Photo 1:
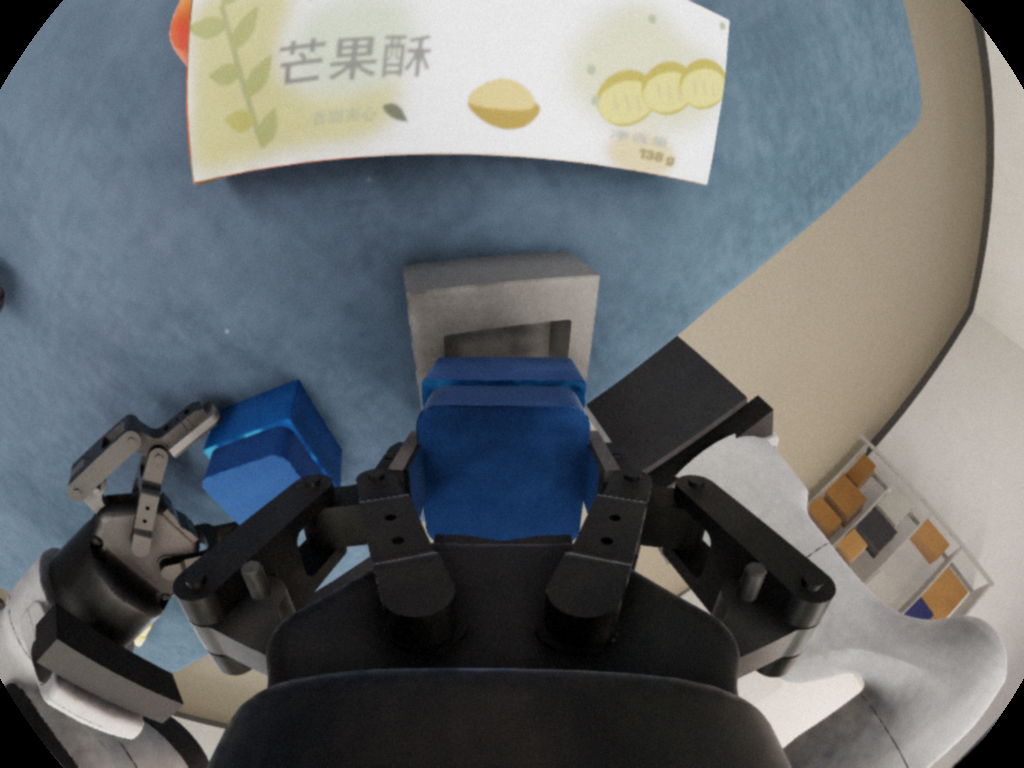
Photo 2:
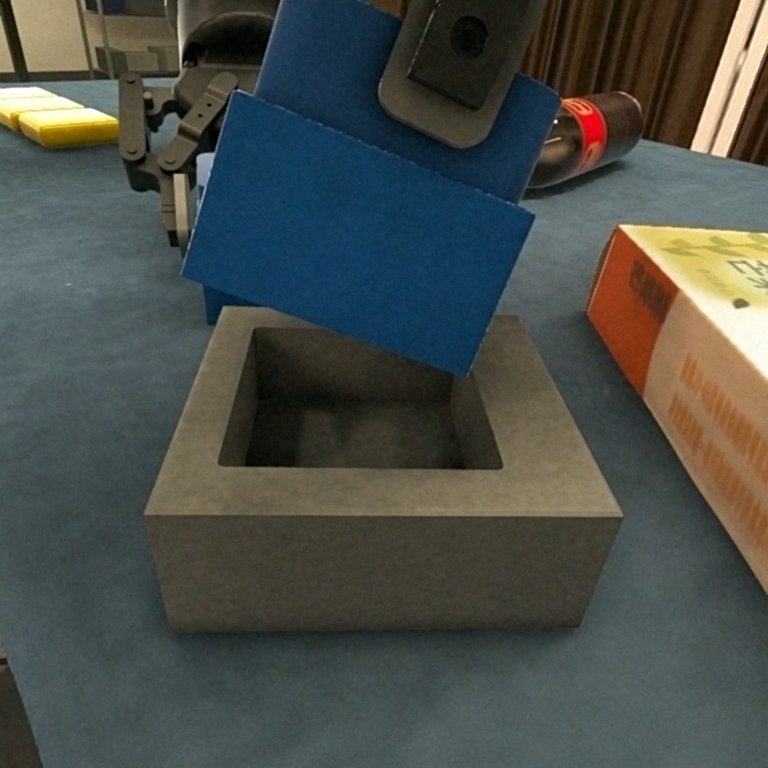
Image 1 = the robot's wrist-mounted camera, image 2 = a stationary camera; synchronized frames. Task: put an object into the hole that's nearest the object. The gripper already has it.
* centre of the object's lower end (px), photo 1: (504,421)
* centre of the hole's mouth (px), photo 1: (509,381)
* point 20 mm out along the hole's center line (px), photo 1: (520,404)
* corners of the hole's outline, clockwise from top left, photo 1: (442,334), (571,319), (561,418), (452,438)
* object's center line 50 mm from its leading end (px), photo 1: (503,471)
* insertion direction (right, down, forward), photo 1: [-0.28, -0.56, 0.78]
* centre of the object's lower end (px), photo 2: (332,302)
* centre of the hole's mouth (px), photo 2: (360,387)
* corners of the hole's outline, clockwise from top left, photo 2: (254,326), (460,332), (505,470), (215,466)
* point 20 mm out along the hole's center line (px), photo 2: (363,321)
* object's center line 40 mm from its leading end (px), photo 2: (387,148)
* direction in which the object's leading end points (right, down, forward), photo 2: [-0.36, 0.89, 0.27]
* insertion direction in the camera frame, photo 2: [-0.06, 0.83, 0.55]
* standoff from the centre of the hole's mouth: 21 mm
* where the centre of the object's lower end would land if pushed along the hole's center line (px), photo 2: (331,369)
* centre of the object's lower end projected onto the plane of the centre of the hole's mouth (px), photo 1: (493,396)

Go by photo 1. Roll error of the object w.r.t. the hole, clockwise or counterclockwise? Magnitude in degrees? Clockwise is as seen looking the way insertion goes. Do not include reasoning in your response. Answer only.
clockwise, 3°

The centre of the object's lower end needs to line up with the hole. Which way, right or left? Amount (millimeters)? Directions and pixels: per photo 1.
right, 11 mm

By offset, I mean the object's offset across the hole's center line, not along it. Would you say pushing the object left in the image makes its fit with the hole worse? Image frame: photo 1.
Yes

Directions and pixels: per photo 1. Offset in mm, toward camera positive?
-5 mm

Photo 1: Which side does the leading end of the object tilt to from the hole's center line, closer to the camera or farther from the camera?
farther

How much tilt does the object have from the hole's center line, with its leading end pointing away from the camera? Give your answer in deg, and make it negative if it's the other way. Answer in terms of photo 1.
23
